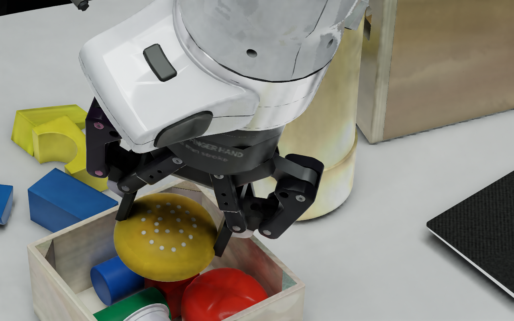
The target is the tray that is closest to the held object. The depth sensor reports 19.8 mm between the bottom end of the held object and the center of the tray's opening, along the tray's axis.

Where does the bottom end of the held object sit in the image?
(165, 242)
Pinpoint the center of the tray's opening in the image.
(164, 265)
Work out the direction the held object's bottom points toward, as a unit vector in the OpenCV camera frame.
[-0.12, 0.68, 0.73]
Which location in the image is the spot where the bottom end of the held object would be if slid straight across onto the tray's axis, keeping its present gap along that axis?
(164, 242)
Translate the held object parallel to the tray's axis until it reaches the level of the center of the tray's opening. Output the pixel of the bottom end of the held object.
(165, 264)
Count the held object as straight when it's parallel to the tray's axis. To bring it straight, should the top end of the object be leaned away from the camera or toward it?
Lean it 6 degrees away from the camera.
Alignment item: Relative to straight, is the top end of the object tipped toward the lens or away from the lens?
The top end is tipped 6° toward the lens.
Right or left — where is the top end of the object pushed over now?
It is pushed over to the right.
